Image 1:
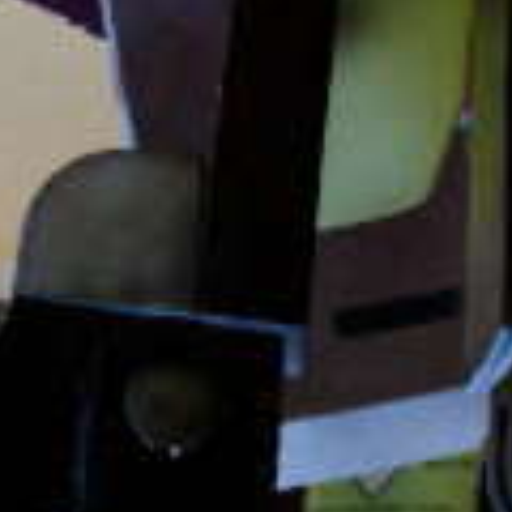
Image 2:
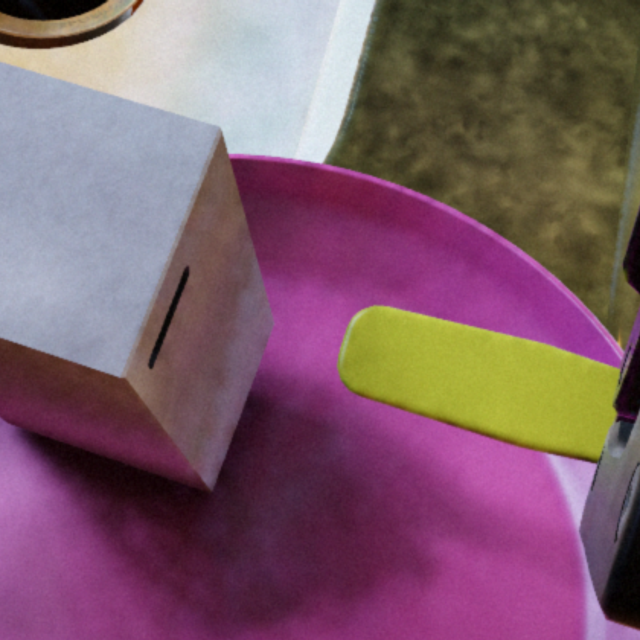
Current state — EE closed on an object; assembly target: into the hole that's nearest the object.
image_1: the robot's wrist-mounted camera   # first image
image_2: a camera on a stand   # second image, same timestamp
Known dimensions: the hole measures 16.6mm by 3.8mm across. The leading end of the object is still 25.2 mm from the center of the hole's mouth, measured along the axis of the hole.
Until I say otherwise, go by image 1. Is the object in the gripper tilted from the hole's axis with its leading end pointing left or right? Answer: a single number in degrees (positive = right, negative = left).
1.0

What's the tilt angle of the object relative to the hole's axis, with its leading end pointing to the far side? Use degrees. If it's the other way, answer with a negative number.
1.5

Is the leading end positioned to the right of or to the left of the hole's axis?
left

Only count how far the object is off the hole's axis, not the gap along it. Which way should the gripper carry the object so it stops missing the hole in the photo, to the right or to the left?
It should carry it to the right.

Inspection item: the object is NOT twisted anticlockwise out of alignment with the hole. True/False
False

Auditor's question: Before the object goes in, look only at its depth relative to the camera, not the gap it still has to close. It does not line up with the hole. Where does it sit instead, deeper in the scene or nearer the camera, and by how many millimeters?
Deeper in the scene, 1.7 mm

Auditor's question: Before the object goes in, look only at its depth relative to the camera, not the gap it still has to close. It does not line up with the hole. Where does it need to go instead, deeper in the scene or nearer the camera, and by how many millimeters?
Nearer the camera, 1.7 mm
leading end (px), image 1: (360, 211)
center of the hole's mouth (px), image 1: (403, 312)
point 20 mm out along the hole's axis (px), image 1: (422, 261)
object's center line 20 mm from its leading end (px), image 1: (372, 143)
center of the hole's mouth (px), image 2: (169, 317)
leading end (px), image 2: (342, 342)
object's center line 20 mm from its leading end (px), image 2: (470, 379)
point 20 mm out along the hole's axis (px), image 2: (295, 358)
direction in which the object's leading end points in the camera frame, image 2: [-0.95, -0.28, 0.16]
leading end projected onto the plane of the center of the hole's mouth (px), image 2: (188, 292)
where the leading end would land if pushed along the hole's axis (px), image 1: (343, 281)

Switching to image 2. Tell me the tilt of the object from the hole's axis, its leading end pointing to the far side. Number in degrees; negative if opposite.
0.4
